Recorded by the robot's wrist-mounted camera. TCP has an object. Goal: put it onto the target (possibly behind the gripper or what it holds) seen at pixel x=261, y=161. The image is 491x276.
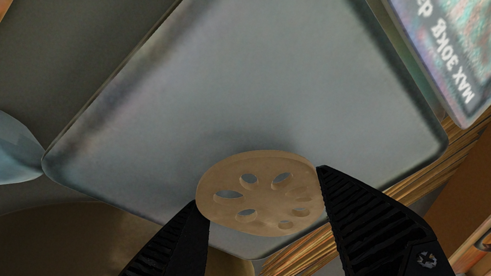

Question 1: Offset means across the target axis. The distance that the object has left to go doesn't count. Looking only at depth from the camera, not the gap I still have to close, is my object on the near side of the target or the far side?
It's on the far side.
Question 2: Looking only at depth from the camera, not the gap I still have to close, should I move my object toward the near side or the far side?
Toward the near side.
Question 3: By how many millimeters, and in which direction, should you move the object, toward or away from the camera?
9 mm toward the camera
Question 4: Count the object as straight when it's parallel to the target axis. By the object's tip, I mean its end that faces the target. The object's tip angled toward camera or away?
toward
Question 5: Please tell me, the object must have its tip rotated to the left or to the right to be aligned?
To the left.
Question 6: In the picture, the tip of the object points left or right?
right
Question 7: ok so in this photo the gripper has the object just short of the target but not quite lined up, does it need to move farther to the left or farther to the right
farther to the right
